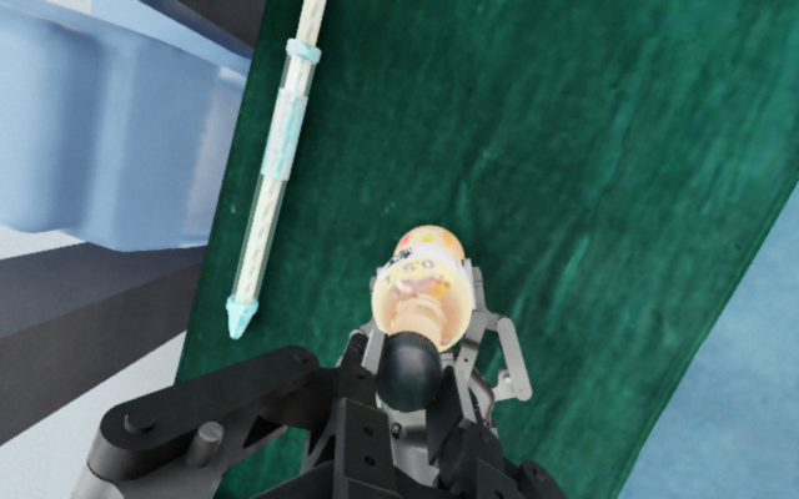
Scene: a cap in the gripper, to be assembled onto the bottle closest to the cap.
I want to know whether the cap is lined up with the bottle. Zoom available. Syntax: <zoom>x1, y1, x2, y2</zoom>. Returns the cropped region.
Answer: <zoom>340, 290, 480, 430</zoom>
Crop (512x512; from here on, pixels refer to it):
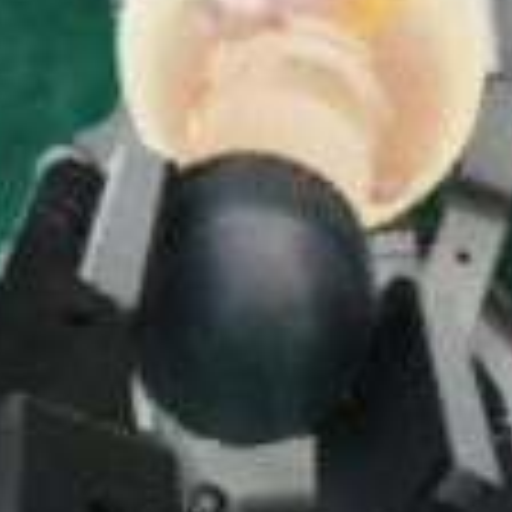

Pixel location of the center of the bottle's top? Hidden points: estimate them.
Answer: [281, 176]

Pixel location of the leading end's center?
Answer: [246, 269]

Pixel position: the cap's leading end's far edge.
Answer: [226, 386]

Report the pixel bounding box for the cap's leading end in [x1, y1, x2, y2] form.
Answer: [121, 149, 371, 387]

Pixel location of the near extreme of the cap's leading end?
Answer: [266, 150]

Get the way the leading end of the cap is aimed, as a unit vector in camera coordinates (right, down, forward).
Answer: [-0.01, -0.12, 0.99]

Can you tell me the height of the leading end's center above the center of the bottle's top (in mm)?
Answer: 27.4

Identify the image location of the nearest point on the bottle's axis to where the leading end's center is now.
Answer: [265, 270]

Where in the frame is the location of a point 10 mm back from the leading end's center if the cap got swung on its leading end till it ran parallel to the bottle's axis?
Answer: [238, 311]

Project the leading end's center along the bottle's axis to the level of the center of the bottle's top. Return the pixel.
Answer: [264, 176]

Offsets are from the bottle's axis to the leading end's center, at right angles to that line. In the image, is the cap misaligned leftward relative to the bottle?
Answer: Yes

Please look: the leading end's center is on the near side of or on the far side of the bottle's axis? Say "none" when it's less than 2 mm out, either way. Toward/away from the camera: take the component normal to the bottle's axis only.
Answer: none

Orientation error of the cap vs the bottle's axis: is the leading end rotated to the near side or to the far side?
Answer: far side

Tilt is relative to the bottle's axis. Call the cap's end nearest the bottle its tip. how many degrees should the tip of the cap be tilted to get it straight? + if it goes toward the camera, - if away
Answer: +6°
